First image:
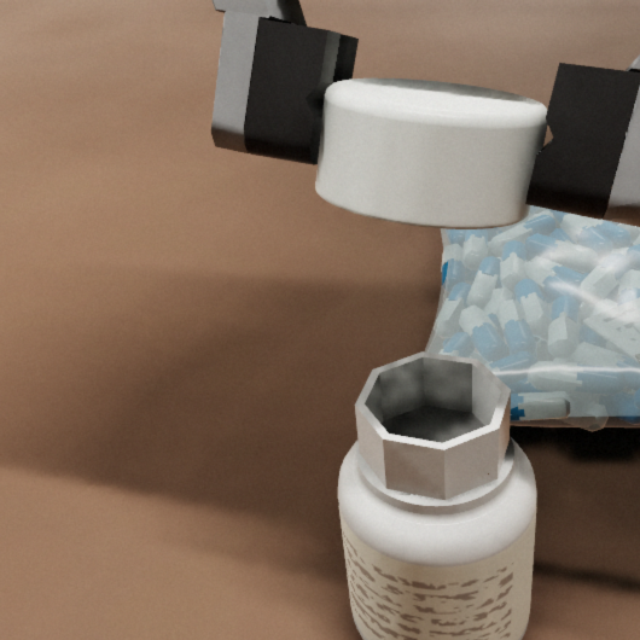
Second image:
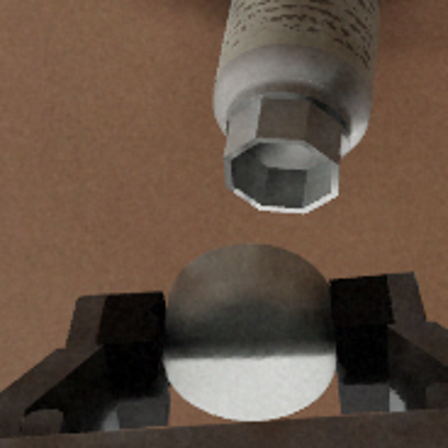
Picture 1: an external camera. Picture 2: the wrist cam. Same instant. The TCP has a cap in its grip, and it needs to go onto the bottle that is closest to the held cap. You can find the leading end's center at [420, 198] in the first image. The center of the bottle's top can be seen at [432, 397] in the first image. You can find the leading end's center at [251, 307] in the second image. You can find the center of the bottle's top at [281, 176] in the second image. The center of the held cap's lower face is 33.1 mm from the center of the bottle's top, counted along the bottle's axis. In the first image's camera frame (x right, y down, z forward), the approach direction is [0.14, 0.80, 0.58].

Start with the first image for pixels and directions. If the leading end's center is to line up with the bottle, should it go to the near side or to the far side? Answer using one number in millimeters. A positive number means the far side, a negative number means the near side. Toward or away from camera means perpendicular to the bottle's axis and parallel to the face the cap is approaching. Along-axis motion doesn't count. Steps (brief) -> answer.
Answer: The first image: leading end at [420, 198], bottle at [432, 397]
The second image: leading end at [251, 307], bottle at [281, 176]
Let g be the gap along the axis, d the offset away from the first image's camera, and s the offset to the right in the first image
s ≈ -0.8 mm
In the first image it looks 27.7 mm out along the axis: 0.77 g + 0.64 d = 27.7
In the second image it looks 23.7 mm out along the axis: 0.77 g - 0.59 d - 0.24 s = 23.7
Solving: g = 33.1 mm, d = 3.4 mm
Final answer: -3.4

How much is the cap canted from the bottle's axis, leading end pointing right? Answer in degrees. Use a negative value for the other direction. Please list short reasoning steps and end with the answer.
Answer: Leading end at [420, 198]
10 mm back along its center line: [431, 126]
If it were straight, that would be at [418, 131]
The difference has a component of 13.6 px right
At about 7.62 px/mm, that's 13.6 / 7.62 = 1.8 mm
Its back end leans asin(1.8 / 10) = 10° that way, so its leading end points left
Final answer: -10

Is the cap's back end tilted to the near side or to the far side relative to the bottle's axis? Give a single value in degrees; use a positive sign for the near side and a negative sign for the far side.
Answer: -13
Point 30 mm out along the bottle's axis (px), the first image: [427, 230]
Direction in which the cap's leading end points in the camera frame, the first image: [-0.07, 0.91, 0.41]
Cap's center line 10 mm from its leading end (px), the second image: [249, 346]
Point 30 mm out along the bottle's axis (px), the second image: [262, 302]
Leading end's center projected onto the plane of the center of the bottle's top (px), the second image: [272, 166]
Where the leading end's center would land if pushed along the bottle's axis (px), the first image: [426, 384]

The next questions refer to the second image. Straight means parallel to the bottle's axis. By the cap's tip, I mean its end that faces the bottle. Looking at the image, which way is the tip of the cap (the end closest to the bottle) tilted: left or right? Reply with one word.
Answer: left
